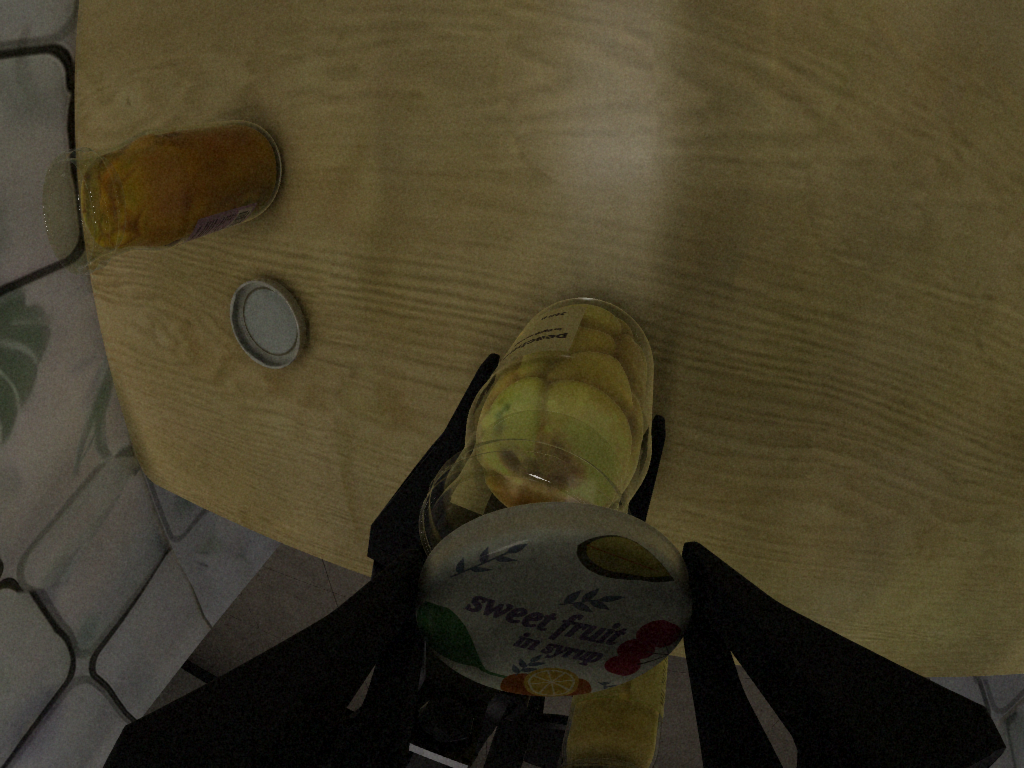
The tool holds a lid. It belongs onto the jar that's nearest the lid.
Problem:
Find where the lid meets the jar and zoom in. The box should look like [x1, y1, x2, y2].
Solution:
[310, 228, 850, 768]
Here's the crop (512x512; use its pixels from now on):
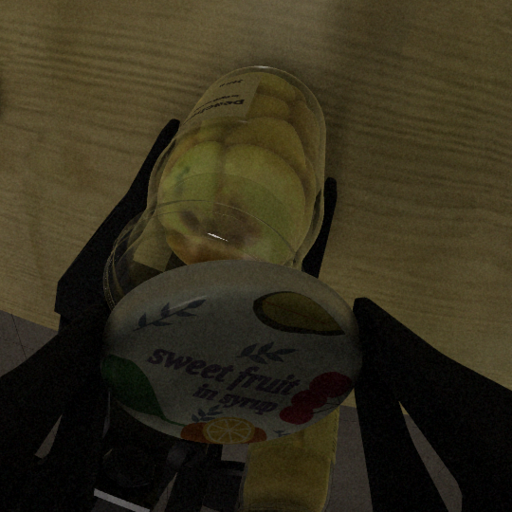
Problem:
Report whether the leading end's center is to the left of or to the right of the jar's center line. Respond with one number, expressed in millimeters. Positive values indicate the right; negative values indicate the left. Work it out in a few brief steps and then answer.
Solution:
Leading end at [231, 355], jar at [197, 311]
Gap along the axis ≈ 15.0 mm
Pushed straight on, it lands at [242, 310]
Its miss has a component of 43.7 px to the right
Scale that way ≈ 3.88 px/mm
Offset = 43.7 / 3.88 = 11.3 mm
So: 11.3
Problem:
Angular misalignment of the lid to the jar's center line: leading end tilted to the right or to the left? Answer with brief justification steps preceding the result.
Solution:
Leading end at [231, 355]
10 mm back along its center line: [231, 389]
If it were straight, that would be at [221, 389]
The difference has a component of 9.1 px to the right
At about 4.57 px/mm, that's 9.1 / 4.57 = 2.0 mm
Its back end leans asin(2.0 / 10) = 12° that way, so its leading end points to the left
So: left
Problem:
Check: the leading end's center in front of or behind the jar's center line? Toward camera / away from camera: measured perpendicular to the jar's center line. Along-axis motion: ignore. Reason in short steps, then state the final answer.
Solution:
Leading end at [231, 355], jar at [197, 311]
Gap along the axis ≈ 15.0 mm
Pushed straight on, it lands at [242, 310]
Its miss has a component of 13.2 px toward the viewer
Scale that way ≈ 2.59 px/mm
Offset = 13.2 / 2.59 = 5.1 mm
So: in front
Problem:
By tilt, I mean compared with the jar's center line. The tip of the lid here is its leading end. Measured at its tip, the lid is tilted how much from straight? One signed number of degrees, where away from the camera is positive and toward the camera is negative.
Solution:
+3°
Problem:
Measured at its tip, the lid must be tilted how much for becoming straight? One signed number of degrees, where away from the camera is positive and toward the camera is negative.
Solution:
-3°
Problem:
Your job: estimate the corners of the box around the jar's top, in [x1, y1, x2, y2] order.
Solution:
[102, 229, 300, 374]
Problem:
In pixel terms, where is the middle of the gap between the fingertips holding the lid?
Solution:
[230, 323]
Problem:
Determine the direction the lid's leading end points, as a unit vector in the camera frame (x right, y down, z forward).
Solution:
[0.05, -0.44, 0.90]
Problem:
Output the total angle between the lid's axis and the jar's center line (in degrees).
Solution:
12 degrees
